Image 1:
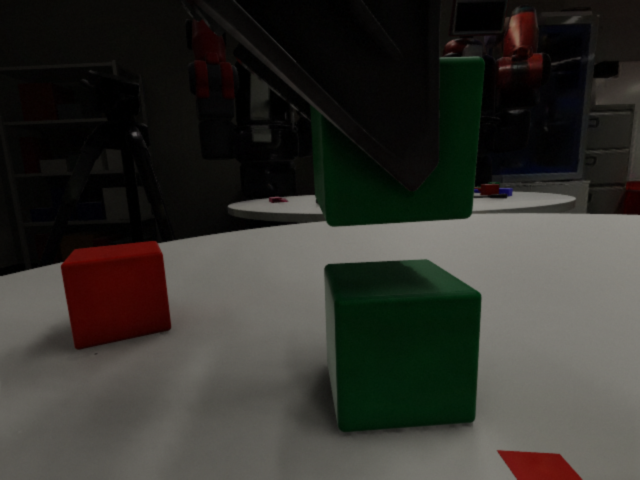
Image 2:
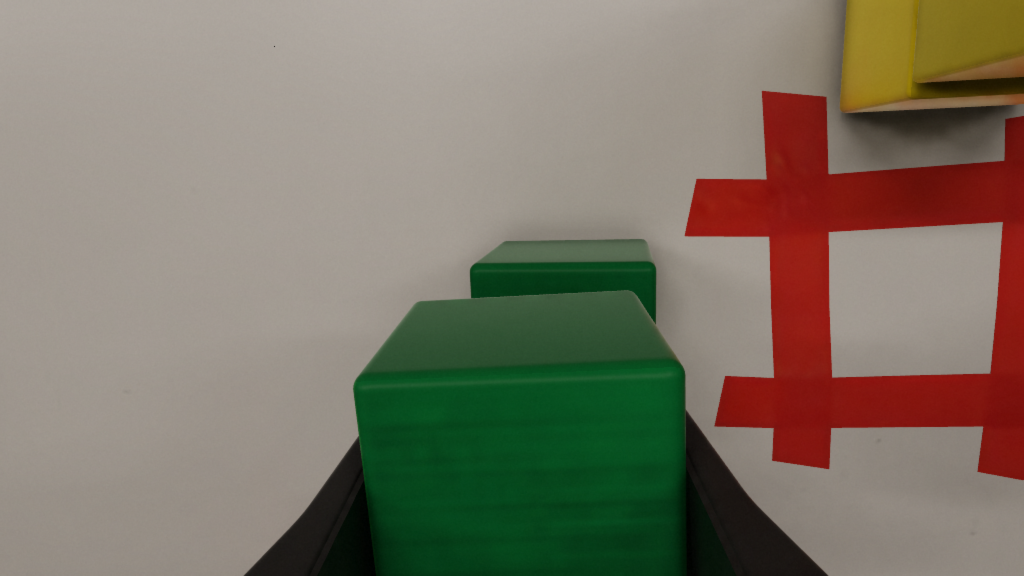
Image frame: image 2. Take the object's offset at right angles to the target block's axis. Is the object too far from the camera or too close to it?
Too far from the camera, by 4 mm.

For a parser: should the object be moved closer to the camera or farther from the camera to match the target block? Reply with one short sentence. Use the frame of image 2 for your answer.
It should be moved closer to the camera.

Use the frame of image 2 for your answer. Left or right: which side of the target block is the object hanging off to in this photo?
left

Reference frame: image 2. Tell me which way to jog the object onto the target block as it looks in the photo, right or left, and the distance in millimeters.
Right, 4 millimeters

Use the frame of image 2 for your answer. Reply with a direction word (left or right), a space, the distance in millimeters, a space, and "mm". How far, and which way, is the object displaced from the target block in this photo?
left 4 mm

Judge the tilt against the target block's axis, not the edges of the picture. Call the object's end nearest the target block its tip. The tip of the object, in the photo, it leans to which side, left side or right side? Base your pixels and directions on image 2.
left
